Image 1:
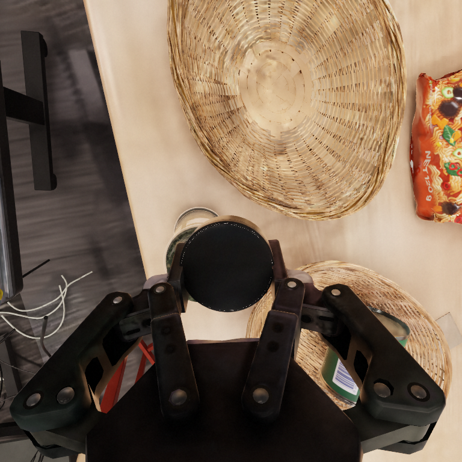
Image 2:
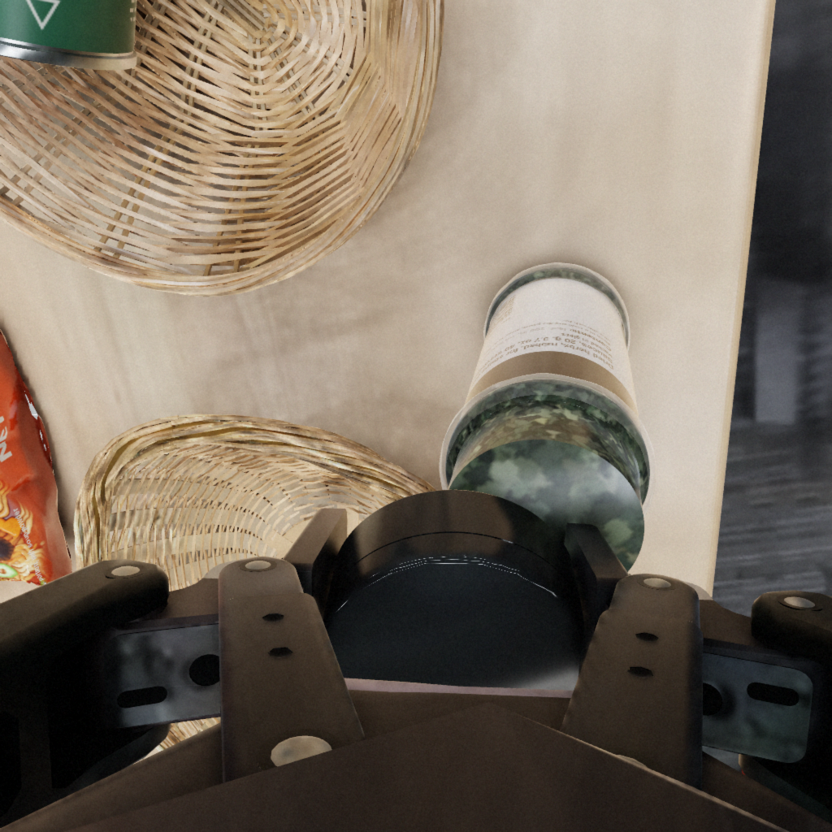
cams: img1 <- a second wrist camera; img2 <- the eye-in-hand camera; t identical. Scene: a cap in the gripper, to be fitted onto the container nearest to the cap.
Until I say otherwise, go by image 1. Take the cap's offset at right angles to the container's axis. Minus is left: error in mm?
17 mm

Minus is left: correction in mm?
-17 mm

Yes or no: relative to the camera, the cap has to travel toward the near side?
No

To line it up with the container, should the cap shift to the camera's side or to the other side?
the other side

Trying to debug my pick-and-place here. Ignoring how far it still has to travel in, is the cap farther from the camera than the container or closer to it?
Closer

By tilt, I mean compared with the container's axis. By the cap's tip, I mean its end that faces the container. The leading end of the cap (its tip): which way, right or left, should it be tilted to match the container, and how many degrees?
Left, 9°
